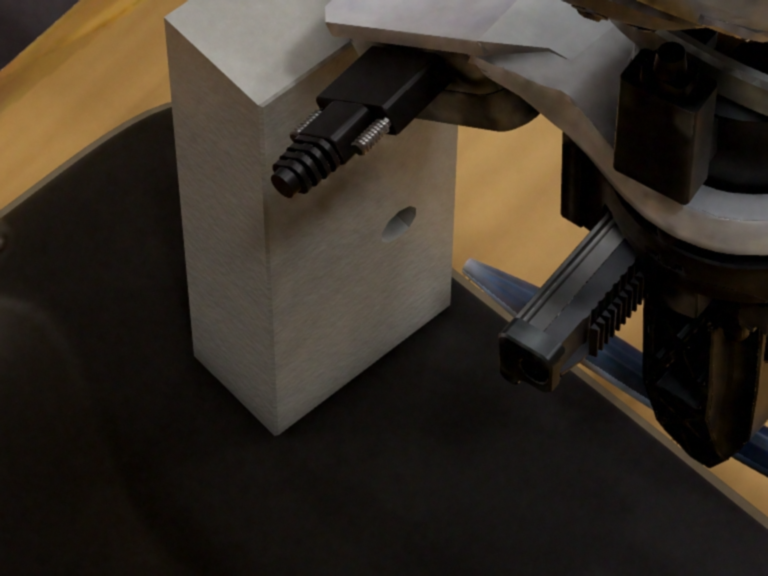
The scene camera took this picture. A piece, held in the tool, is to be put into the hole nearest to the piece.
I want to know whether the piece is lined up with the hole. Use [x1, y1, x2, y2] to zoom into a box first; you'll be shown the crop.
[340, 130, 530, 320]
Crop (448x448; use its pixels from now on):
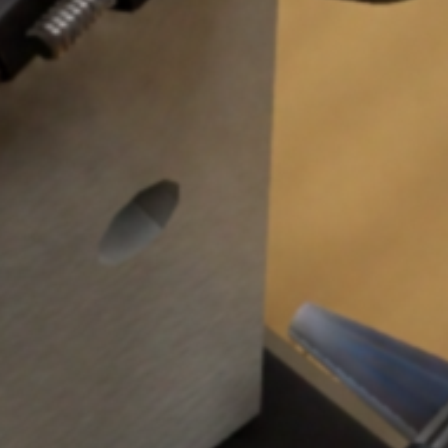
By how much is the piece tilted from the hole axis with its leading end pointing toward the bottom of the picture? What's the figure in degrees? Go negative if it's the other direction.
+11
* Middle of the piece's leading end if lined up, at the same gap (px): [286, 360]
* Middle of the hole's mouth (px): [139, 222]
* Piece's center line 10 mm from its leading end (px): [383, 370]
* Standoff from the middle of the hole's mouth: 21.5 mm
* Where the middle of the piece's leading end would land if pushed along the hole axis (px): [150, 180]
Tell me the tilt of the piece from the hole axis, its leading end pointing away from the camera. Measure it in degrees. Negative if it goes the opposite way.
-3
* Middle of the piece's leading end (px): [299, 319]
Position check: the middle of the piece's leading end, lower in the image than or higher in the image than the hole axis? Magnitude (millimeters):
Higher, 3.7 mm
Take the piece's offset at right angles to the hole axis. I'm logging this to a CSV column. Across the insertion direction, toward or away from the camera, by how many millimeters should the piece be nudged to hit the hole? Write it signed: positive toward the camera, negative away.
-4.8
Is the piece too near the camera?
Yes
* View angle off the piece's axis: 71°
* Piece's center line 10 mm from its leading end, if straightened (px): [369, 384]
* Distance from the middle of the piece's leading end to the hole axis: 6.1 mm
